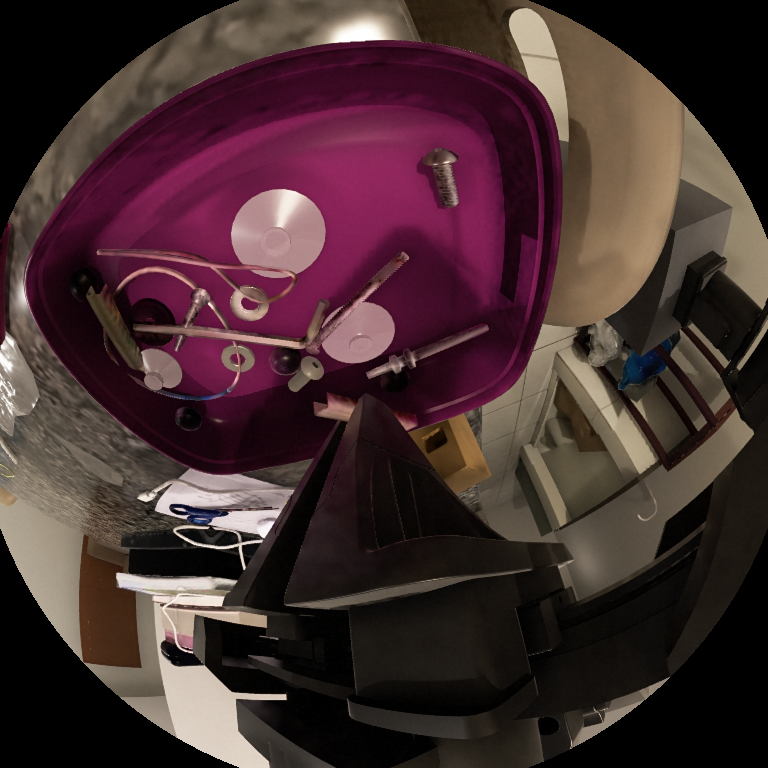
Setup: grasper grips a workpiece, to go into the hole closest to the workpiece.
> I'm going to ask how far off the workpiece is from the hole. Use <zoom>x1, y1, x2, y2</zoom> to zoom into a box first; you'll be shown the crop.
<zoom>370, 390, 470, 490</zoom>
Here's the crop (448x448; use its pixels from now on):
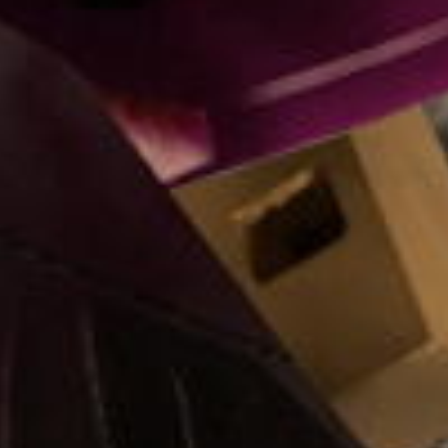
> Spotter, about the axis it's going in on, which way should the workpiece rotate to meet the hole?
Counterclockwise
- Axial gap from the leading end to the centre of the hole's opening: 21.8 mm
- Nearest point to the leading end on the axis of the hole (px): [170, 168]
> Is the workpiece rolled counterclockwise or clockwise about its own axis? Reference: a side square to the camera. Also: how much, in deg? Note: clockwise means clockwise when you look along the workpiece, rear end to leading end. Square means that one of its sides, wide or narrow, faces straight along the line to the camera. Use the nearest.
Counterclockwise, 30°
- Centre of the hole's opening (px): [289, 224]
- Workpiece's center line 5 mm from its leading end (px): [145, 144]
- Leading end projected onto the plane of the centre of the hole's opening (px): [296, 209]
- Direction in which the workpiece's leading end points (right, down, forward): [0.68, 0.23, 0.70]
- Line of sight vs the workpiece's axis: 39°
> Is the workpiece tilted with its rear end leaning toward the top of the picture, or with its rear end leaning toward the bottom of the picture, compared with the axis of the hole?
Down
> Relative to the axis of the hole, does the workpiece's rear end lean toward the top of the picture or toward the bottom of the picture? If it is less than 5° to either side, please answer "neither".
Down
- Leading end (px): [178, 150]
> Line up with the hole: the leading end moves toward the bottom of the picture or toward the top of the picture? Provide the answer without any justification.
Down
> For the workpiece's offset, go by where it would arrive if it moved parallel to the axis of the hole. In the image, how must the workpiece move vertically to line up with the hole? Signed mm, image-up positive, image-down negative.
-1.8 mm
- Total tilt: 10°
